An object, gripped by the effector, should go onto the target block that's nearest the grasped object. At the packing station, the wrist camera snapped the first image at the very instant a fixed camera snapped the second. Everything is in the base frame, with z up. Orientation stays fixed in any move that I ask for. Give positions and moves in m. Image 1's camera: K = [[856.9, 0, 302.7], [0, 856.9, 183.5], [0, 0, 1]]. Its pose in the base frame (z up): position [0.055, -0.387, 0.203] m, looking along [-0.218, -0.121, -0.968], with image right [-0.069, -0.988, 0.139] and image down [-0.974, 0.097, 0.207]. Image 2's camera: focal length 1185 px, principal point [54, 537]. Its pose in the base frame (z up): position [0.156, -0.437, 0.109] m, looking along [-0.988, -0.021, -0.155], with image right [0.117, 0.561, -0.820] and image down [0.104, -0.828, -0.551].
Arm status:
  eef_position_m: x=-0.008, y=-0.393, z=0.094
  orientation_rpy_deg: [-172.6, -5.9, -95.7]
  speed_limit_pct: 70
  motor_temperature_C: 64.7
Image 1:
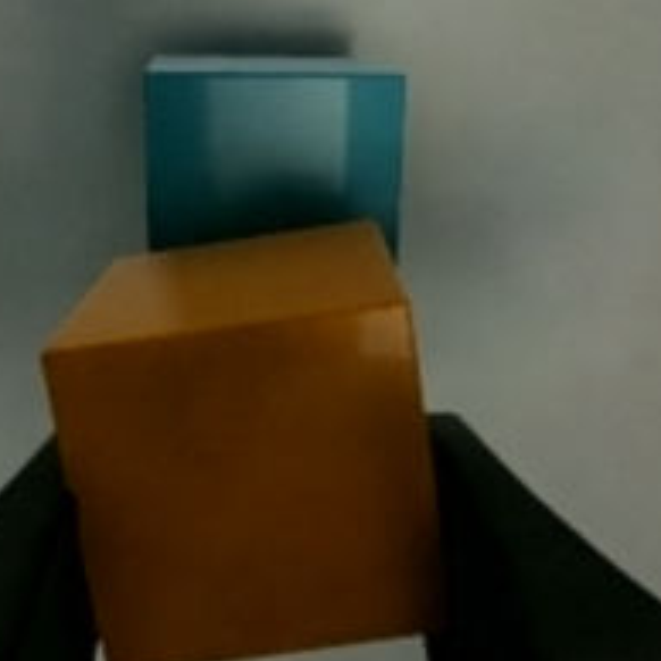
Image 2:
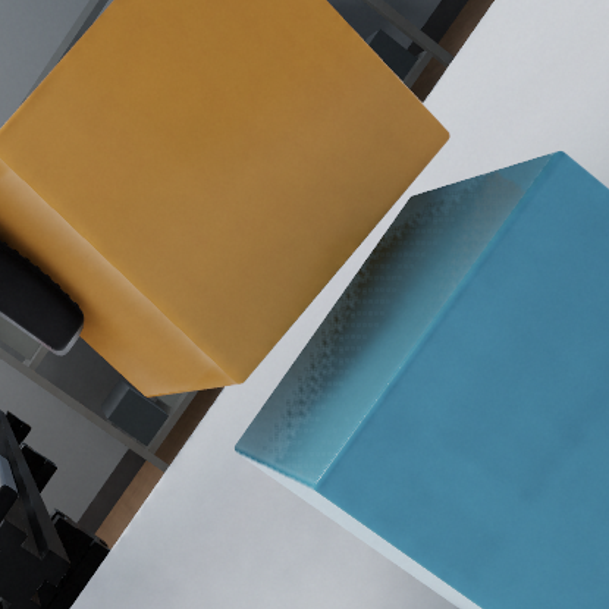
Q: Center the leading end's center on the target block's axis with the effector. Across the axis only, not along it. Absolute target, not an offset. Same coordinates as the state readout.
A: x=0.016, y=-0.397, z=0.094
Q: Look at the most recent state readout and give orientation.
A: [-172.6, -5.9, -95.7]
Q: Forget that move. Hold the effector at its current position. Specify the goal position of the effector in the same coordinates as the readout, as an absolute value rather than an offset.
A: x=-0.008, y=-0.393, z=0.094
